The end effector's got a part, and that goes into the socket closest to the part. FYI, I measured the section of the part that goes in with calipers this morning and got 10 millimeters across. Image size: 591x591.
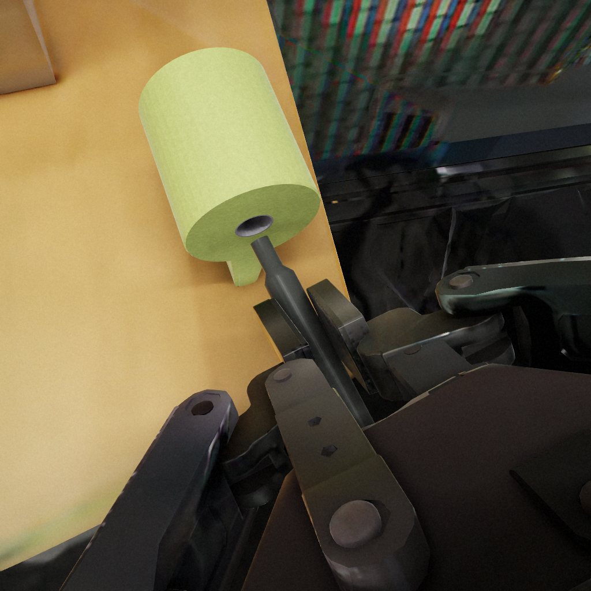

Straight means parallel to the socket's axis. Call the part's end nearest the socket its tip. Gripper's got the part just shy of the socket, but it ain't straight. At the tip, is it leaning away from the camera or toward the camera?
Toward
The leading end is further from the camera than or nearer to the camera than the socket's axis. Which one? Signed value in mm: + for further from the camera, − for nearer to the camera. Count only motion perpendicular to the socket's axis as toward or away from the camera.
-0.6
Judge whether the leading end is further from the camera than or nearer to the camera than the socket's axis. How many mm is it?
0.6 mm nearer
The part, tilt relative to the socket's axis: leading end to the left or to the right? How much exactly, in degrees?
6.2° left
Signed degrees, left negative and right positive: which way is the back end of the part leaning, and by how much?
+6.2°
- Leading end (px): (259, 240)
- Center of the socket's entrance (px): (254, 226)
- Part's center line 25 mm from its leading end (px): (297, 313)
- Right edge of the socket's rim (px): (271, 219)
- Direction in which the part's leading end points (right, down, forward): [-0.46, -0.88, 0.10]
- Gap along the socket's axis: 5.3 mm
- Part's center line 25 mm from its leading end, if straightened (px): (288, 314)
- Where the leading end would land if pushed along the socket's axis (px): (253, 225)
